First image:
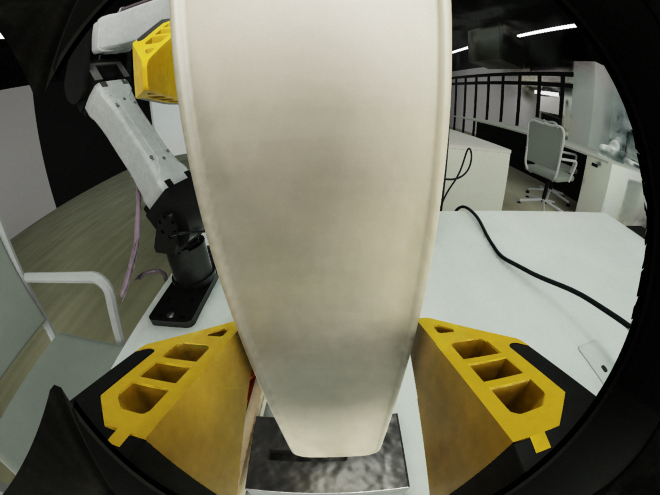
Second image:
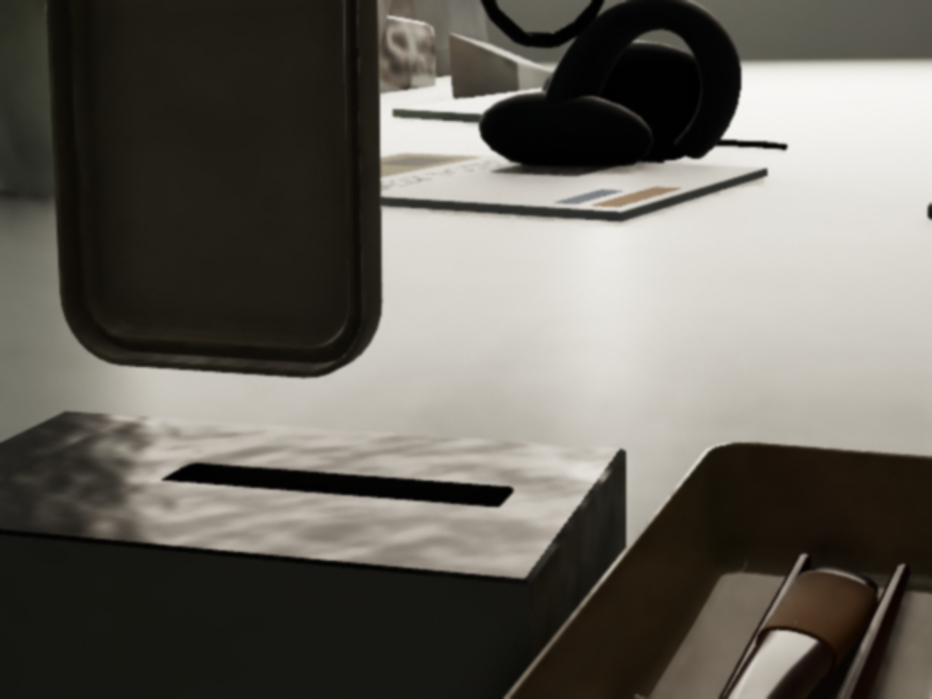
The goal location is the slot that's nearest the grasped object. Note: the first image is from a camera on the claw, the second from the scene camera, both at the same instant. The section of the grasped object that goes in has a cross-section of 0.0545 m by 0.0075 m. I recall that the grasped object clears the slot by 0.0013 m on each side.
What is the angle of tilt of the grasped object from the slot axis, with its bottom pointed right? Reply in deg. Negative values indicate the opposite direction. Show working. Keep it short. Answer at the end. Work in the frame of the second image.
Bottom at x=222, y=368
30 mm back along its center line: x=216, y=183
If it were straight, that would be at x=211, y=184
The difference has a component of 5.4 px right
At about 6.38 px/mm, that's 5.4 / 6.38 = 0.8 mm
Its top leans asin(0.8 / 30) = 2° that way, so its bottom points left
So: -2
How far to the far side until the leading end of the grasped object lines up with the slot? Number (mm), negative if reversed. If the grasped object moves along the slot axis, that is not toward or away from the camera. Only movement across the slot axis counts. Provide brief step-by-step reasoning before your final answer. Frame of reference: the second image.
The second image: bottom at x=222, y=368, slot at x=336, y=483
The first image: bottom at x=336, y=452, slot at x=306, y=455
Let g be the gap along the axis, d the offset away from the second image's camera, and s the offset to the right in the second image
s ≈ -17.1 mm
In the second image it looks 19.5 mm out along the axis: 0.95 g + 0.31 d + 0.01 s = 19.5
In the first image it looks -3.6 mm out along the axis: 0.35 g - 0.93 d - 0.13 s = -3.6
Solving: g = 16.6 mm, d = 12.5 mm
So: -12.5
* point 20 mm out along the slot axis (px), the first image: x=303, y=445
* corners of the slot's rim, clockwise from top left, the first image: x=267, y=447, x=347, y=448, x=347, y=461, x=265, y=459
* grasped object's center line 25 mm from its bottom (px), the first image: x=335, y=440
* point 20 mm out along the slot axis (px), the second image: x=330, y=360
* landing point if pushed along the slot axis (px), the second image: x=228, y=466
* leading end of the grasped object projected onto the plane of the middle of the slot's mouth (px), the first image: x=336, y=460
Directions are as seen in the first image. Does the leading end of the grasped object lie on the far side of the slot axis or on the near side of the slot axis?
near side
